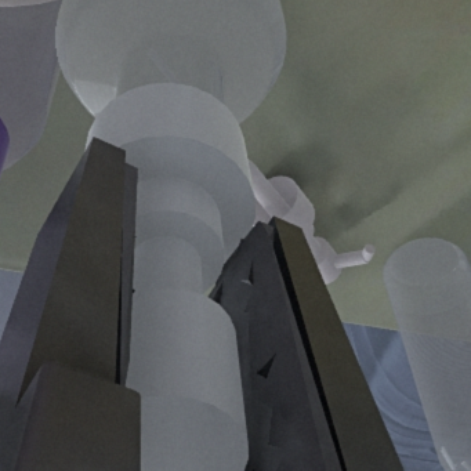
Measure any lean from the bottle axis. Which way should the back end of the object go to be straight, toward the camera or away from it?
Away from the camera, by 6°.

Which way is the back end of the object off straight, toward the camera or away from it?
Toward the camera, by 6°.

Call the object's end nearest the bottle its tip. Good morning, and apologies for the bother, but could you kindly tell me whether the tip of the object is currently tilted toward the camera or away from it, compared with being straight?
Away
